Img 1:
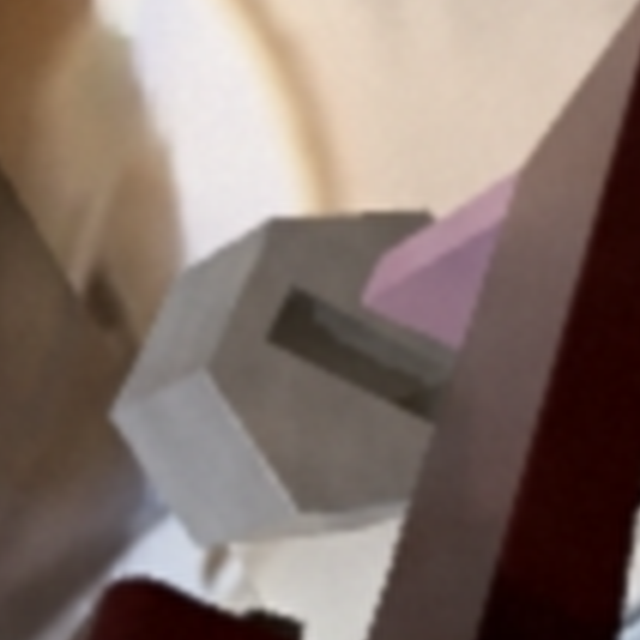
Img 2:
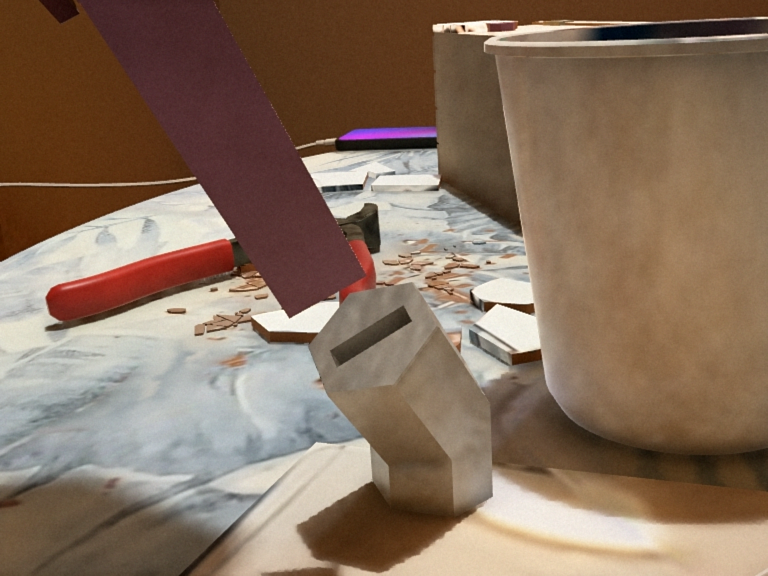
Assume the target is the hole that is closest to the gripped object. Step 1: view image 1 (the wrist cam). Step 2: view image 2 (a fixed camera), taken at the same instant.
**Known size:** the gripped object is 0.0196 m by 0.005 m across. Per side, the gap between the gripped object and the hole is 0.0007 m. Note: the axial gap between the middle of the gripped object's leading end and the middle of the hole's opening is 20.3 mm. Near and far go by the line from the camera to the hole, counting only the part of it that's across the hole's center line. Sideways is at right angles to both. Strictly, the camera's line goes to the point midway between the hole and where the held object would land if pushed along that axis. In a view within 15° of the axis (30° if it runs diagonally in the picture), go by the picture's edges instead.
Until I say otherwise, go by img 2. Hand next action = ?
Tilt the gripped object's back end 5° left and 2° towards the camera, pivoting on its leading end. Move the gripped object 2 mm right and 1 mm away from the camera. Then guide it straight in.
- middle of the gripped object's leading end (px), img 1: [459, 322]
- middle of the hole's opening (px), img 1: [366, 357]
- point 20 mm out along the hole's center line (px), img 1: [437, 326]
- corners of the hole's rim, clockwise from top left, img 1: [291, 284], [463, 373], [440, 429], [265, 340]
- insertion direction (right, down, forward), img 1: [-0.46, 0.34, 0.82]
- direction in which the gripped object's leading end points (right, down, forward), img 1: [-0.38, 0.33, 0.87]
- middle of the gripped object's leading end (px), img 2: [325, 291]
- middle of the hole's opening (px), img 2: [370, 336]
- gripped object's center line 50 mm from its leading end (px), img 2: [215, 110]
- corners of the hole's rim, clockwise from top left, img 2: [329, 350], [403, 305], [412, 321], [336, 367]
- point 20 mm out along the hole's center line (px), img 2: [331, 284]
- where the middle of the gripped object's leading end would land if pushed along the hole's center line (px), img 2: [365, 343]
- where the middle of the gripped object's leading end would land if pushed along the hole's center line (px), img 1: [386, 354]
